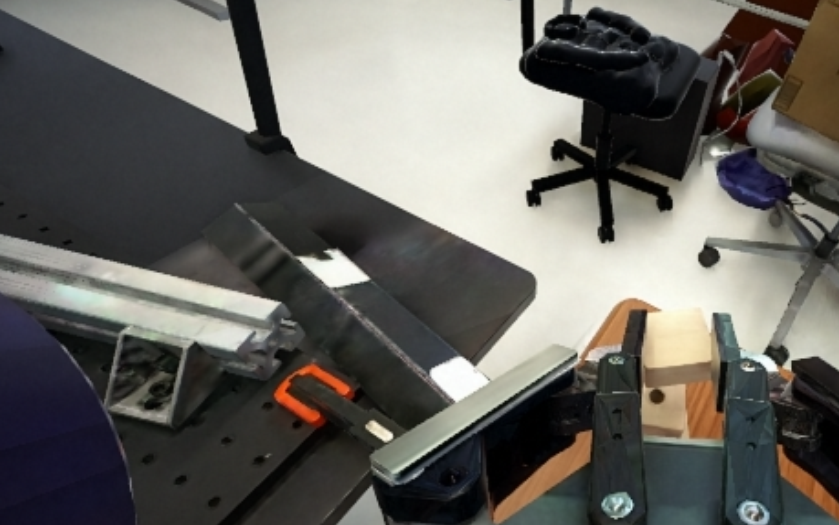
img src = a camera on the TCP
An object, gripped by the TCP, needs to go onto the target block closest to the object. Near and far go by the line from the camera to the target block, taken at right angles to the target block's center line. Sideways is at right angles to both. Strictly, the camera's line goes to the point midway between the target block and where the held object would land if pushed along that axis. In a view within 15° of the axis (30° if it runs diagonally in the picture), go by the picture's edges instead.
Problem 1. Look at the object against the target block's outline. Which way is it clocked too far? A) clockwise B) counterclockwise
B
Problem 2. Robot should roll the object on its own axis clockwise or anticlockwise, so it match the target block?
clockwise
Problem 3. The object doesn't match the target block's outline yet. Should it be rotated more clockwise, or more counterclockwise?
It should be rotated more clockwise.
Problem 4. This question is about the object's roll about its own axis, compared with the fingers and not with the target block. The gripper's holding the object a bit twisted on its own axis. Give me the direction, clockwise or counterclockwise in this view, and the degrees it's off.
Counterclockwise, 12°
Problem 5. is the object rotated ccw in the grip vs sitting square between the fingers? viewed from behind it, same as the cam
yes
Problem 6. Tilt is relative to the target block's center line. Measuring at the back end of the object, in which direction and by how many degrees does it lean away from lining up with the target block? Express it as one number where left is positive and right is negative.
+11°
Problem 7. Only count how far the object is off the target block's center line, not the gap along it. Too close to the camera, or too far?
Too far.
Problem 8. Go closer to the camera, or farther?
Closer.
